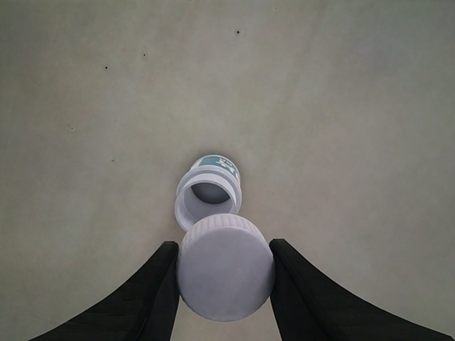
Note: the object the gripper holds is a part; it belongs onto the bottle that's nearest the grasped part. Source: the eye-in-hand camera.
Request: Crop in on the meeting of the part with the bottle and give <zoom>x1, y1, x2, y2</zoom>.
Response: <zoom>120, 130, 320, 330</zoom>
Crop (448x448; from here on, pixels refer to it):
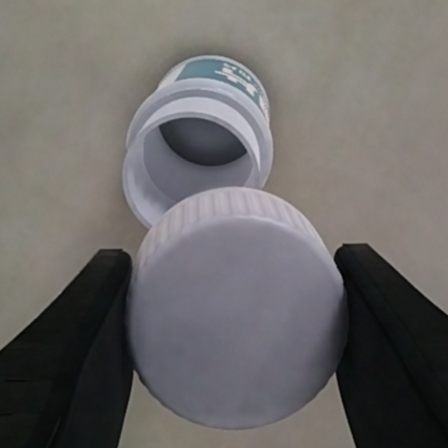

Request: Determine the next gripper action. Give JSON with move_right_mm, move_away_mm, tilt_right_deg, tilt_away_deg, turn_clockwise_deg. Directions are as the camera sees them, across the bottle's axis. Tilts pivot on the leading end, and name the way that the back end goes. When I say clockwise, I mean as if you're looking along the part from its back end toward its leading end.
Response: {"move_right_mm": -11.6, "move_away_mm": -7.7, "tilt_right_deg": -4, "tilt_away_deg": 7, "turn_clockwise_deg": 0}

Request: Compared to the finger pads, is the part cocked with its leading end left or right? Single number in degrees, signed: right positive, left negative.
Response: -1.6
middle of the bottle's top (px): (191, 179)
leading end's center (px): (231, 282)
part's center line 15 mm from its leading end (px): (237, 317)
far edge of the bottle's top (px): (180, 243)
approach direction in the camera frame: [0.02, -0.19, 0.98]
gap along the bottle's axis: 30 mm
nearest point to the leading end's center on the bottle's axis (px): (175, 232)
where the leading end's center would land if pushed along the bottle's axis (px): (236, 220)
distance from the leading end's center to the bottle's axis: 14 mm
